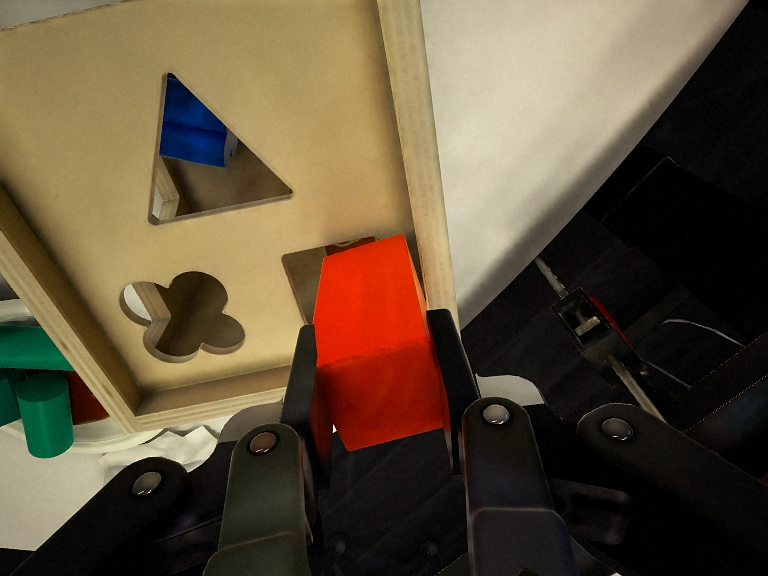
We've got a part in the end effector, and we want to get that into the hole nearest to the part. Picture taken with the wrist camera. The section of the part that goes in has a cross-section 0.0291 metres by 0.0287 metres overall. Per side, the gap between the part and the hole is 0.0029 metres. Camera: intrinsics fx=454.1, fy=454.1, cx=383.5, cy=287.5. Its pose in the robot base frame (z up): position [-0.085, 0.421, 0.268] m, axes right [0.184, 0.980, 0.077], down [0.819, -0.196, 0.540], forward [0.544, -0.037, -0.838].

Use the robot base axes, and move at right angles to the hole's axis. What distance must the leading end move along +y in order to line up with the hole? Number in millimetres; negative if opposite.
-14
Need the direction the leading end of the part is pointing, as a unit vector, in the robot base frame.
[0.07, 0.01, -1.00]
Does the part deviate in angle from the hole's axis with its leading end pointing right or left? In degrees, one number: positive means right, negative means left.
1
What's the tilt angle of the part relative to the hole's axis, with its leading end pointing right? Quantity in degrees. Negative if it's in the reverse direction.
1
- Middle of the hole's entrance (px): [340, 286]
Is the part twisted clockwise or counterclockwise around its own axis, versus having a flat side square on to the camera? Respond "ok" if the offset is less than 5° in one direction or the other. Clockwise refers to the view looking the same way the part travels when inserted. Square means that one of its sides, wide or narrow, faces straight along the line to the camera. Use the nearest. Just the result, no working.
Counterclockwise
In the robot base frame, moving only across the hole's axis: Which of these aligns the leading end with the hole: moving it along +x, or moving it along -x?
+x
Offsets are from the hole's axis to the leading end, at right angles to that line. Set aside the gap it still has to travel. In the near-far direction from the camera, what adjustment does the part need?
Move it farther from the camera.
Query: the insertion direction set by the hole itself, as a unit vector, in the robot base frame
[0.00, 0.00, -1.00]
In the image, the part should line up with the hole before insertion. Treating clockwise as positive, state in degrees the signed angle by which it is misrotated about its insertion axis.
-7°
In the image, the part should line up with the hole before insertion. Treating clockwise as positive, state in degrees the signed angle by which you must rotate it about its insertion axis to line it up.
+7°
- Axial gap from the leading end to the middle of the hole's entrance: 6 mm
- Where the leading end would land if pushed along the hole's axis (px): [374, 271]
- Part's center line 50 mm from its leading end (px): [383, 371]
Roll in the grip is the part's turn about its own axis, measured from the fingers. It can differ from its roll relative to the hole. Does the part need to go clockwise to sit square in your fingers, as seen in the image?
Yes
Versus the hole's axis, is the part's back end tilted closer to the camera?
Yes
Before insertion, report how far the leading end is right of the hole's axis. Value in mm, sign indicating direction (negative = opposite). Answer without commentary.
13
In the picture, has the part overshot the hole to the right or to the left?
It has overshot to the right.
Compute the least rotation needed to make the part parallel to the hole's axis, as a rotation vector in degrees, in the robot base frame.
[-1, 4, 0]
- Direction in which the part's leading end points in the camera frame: [-0.05, -0.49, 0.87]
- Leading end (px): [375, 279]
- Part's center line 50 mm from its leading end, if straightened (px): [387, 380]
